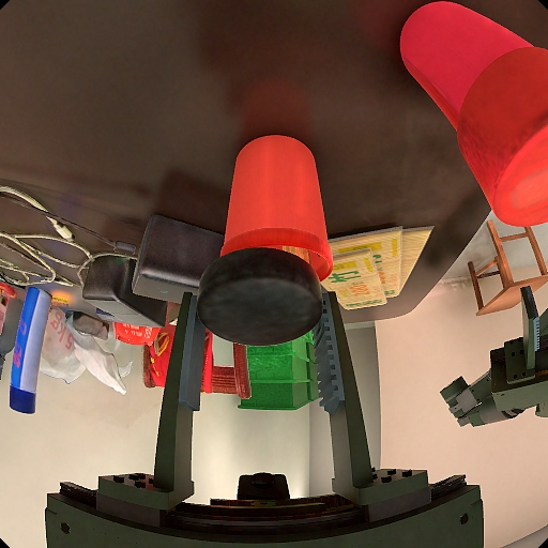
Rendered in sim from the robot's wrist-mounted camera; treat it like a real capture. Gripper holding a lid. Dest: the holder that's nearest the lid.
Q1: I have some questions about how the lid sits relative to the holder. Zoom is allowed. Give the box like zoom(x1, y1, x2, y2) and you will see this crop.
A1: zoom(110, 140, 360, 390)
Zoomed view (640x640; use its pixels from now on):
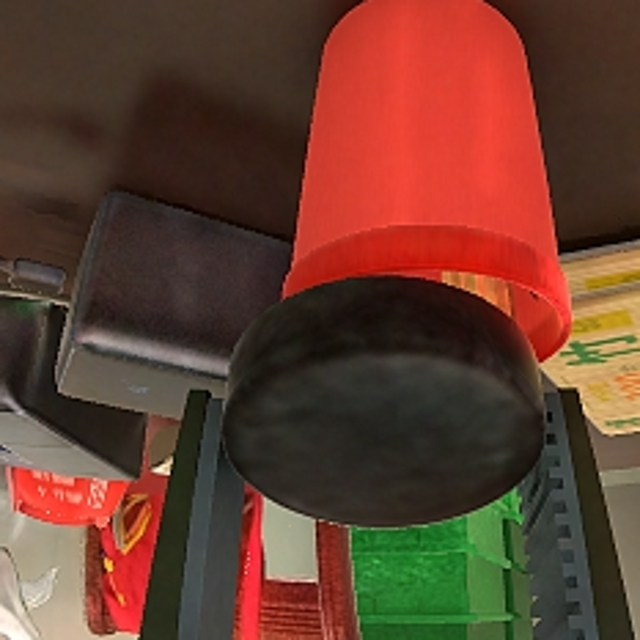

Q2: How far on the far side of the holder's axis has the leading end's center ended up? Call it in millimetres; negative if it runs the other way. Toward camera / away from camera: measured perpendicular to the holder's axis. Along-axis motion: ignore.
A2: 1

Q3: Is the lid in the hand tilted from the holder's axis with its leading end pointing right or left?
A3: left

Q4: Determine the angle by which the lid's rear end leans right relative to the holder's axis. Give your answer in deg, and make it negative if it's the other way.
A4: 1.6

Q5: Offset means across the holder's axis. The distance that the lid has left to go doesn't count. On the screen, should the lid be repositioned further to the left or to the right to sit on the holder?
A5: It should be repositioned further to the right.

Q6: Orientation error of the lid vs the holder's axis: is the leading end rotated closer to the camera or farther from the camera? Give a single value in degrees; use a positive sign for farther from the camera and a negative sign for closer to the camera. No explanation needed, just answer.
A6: 20.0

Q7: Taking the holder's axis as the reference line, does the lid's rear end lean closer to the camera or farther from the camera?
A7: closer

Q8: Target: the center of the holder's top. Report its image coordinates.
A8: (426, 339)

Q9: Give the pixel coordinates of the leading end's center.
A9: (383, 393)

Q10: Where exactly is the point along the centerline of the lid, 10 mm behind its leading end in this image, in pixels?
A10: (384, 442)

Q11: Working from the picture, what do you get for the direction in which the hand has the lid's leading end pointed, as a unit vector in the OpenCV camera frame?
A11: [-0.04, -0.73, 0.69]

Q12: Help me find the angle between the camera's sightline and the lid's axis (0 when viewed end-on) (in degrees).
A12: 50.8°

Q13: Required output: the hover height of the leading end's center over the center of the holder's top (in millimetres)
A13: 10 mm

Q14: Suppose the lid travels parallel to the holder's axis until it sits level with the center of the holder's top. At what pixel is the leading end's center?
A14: (384, 340)

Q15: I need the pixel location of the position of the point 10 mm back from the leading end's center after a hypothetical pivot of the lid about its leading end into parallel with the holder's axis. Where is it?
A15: (382, 451)
